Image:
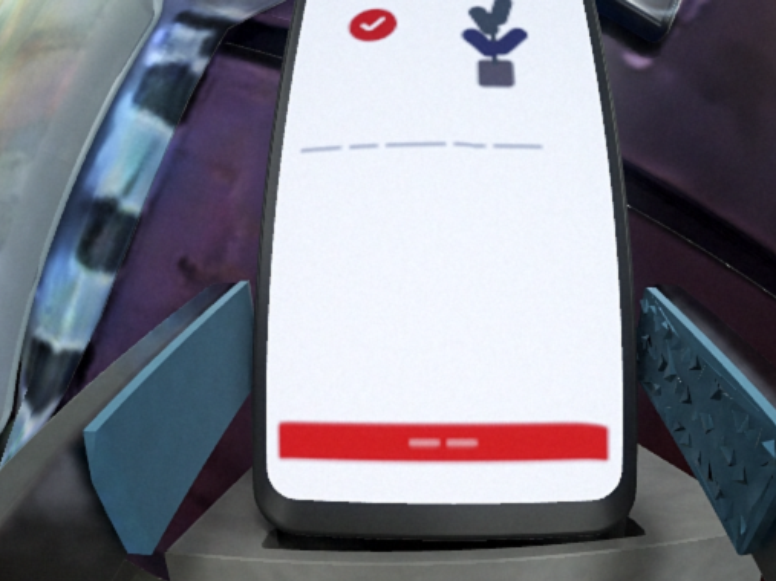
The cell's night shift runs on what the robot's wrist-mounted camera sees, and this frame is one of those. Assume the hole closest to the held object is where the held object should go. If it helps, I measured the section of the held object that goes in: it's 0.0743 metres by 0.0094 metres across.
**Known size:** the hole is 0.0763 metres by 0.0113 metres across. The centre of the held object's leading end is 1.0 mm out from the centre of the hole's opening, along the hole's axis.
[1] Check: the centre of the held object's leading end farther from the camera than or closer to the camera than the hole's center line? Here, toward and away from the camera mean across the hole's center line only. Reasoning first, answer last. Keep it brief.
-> Leading end at (443, 536), hole at (457, 537)
Gap along the axis ≈ 1.0 mm
Pushed straight in, it lands at (443, 541)
Its miss has a component of 3.6 px closer to the camera
Scale that way ≈ 2.19 px/mm
Offset = 3.6 / 2.19 = 1.6 mm
Answer: Closer

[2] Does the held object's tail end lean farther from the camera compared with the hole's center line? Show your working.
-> If it were straight, the held object would be seen about 65° from end-on
It's seen about 74° from end-on
Its tail end leans 74 - 65 = 9° farther from the camera, so its leading end points closer to the camera
Answer: Yes

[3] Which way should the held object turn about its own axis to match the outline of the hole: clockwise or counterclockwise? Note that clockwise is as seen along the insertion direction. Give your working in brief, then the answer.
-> Across its leading end, its midline runs from (278, 529) to (611, 531)
Matched to the hole, that would run from (274, 532) to (607, 528)
So it's rolled about 4° clockwise
Answer: Counterclockwise

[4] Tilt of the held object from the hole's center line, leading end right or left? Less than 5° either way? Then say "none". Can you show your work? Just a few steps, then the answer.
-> Leading end at (443, 536)
50 mm back along its center line: (443, 277)
If it were straight, that would be at (442, 270)
The difference has a component of 1.1 px right
At about 5.42 px/mm, that's 1.1 / 5.42 = 0.2 mm
Its tail end leans asin(0.2 / 50) = 0° that way
Answer: none

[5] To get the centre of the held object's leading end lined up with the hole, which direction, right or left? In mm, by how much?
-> Right, 2.6 mm
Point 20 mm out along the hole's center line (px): (457, 439)
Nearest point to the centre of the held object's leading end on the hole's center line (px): (457, 532)
